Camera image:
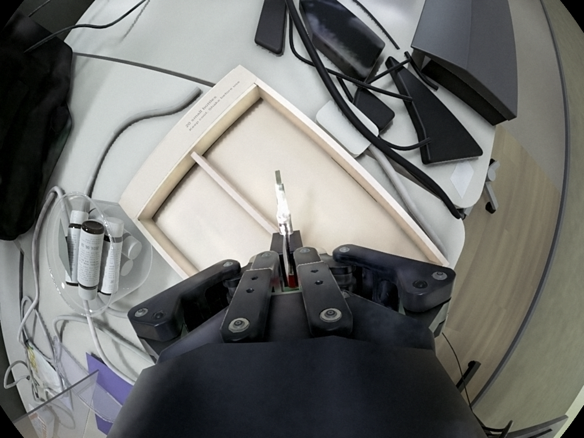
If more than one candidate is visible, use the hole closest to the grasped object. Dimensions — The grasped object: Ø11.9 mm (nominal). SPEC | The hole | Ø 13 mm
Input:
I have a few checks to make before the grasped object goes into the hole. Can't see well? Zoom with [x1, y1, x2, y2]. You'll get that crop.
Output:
[240, 210, 340, 310]
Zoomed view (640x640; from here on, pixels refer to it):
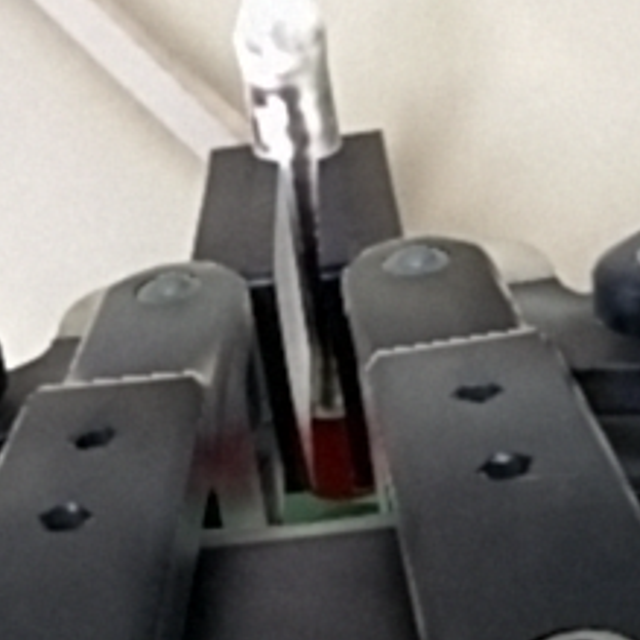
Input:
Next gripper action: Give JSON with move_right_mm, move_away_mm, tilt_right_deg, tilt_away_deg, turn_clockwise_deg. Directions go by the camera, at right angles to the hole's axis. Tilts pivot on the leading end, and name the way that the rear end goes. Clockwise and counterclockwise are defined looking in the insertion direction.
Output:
{"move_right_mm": -0.1, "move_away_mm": -3.3, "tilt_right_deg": 0, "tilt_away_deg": 0, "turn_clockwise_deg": 0}
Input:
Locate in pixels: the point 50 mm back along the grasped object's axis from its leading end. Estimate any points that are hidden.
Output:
(284, 57)
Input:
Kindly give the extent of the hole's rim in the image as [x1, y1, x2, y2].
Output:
[298, 502, 415, 569]
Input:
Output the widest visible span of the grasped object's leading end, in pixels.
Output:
105 px
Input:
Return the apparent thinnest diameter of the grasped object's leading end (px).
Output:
55 px
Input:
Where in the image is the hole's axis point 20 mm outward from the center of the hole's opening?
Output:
(333, 380)
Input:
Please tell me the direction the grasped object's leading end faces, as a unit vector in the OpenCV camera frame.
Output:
[0.13, 0.95, 0.28]
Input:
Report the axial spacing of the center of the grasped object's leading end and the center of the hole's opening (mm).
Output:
4.8 mm
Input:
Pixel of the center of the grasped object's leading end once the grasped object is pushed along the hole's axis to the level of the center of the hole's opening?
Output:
(355, 518)
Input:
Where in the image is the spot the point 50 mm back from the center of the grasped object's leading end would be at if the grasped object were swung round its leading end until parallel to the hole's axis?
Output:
(285, 58)
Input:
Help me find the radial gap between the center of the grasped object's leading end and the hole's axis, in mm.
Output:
3.3 mm
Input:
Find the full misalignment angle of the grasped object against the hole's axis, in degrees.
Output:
0 deg
